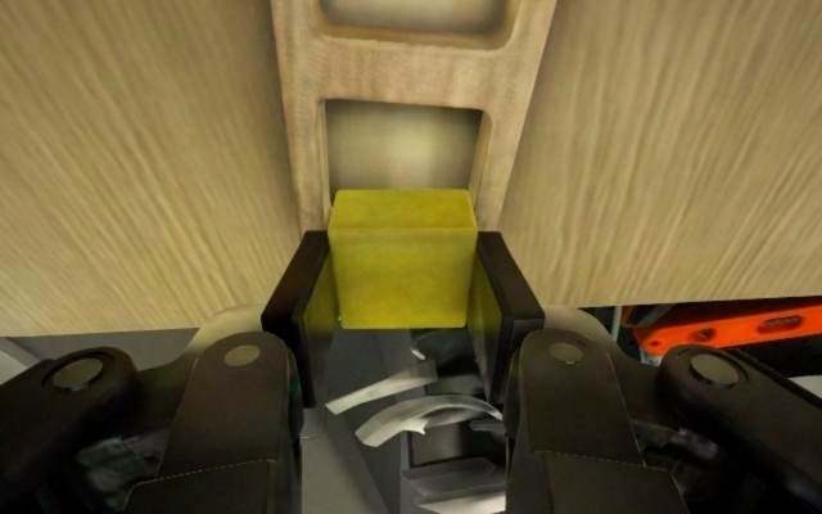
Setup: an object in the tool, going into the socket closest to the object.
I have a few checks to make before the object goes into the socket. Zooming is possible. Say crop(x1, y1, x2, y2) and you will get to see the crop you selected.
crop(210, 30, 580, 400)
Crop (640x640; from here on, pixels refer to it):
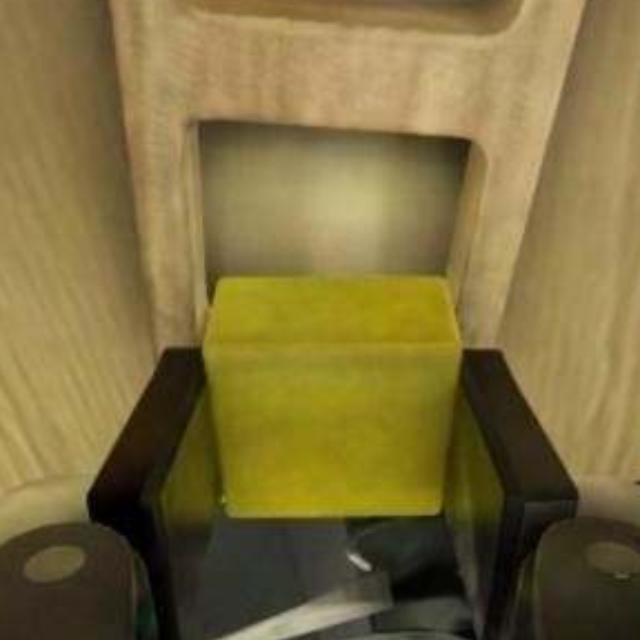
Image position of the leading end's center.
[332, 363]
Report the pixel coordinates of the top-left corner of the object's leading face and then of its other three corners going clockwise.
[217, 274], [446, 273], [428, 438], [237, 439]
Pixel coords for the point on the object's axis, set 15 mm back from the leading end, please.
[333, 430]
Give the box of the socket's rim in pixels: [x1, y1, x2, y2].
[181, 115, 497, 371]
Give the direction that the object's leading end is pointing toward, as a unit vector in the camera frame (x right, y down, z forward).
[-0.02, -0.63, 0.78]
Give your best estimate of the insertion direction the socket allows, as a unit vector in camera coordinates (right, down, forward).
[-0.02, -0.67, 0.75]
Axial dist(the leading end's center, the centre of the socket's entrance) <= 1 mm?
No
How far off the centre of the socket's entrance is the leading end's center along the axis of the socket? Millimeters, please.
6.2 mm
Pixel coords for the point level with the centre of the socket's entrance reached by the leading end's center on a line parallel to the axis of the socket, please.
[332, 338]
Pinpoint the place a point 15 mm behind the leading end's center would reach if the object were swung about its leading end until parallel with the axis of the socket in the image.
[333, 434]
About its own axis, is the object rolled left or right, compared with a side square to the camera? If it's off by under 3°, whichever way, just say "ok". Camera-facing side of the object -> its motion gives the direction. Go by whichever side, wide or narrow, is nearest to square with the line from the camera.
ok
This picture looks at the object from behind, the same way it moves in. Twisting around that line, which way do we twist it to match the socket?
Clockwise.
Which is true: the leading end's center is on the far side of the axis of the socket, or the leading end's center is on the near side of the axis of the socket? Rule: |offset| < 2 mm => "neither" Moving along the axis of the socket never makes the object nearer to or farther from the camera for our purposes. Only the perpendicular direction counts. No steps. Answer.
Far side
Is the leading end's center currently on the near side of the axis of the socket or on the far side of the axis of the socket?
Far side
